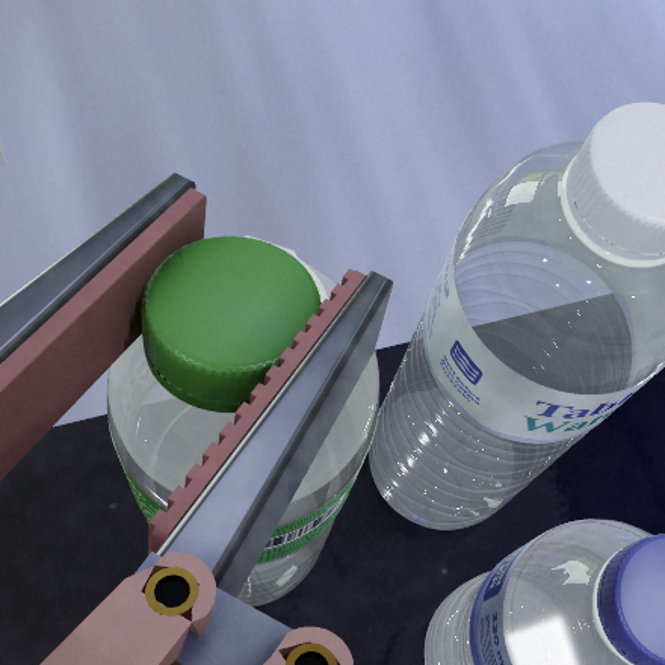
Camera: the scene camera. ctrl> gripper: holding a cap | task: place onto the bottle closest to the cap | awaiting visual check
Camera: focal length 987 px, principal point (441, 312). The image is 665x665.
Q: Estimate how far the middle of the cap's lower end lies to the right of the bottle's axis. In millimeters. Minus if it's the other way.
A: -3.1
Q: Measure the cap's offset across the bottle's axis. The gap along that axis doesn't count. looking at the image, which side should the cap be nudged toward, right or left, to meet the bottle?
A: right
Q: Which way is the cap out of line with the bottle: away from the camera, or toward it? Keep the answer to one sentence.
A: It is out of line toward the camera.
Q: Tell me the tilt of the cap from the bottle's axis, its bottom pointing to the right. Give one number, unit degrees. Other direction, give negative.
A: -1
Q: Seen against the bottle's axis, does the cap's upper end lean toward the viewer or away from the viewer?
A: Away
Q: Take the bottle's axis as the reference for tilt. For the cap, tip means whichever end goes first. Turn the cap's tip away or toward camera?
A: away
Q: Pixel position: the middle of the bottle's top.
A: (250, 293)
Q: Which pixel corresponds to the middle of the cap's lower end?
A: (232, 340)
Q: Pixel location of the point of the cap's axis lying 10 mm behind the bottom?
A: (233, 304)
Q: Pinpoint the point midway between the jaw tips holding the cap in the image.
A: (268, 273)
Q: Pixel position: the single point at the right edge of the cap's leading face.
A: (317, 342)
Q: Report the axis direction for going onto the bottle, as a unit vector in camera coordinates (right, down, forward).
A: [-0.19, 0.39, 0.90]
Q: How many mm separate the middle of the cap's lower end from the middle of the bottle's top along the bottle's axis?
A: 8.7 mm
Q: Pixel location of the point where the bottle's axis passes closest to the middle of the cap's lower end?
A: (251, 273)
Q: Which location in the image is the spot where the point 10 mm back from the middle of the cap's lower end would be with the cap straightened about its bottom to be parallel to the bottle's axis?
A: (232, 317)
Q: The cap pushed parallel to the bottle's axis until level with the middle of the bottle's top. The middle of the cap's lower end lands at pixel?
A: (232, 357)
